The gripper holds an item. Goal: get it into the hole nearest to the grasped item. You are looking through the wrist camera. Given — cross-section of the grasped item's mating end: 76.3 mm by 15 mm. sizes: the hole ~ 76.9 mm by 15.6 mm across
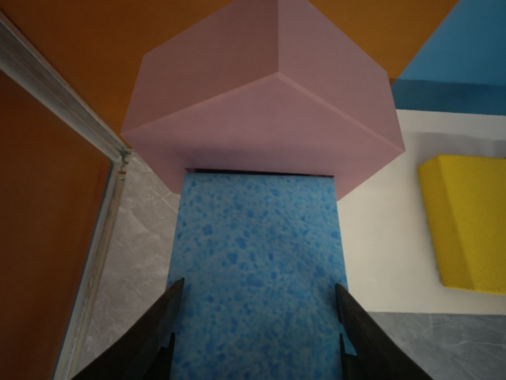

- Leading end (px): (257, 179)
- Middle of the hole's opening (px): (259, 177)
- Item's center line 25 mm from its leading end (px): (256, 225)
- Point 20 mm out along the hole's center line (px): (258, 213)
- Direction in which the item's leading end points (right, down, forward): [0.03, -0.91, 0.41]
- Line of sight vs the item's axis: 63°
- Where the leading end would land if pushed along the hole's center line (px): (257, 177)
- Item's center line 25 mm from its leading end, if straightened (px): (256, 226)

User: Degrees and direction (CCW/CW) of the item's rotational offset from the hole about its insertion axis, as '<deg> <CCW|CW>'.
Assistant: 4 CCW

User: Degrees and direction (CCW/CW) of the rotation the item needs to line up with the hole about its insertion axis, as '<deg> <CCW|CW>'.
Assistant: 4 CW

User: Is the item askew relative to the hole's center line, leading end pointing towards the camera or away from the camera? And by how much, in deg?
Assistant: 4° away
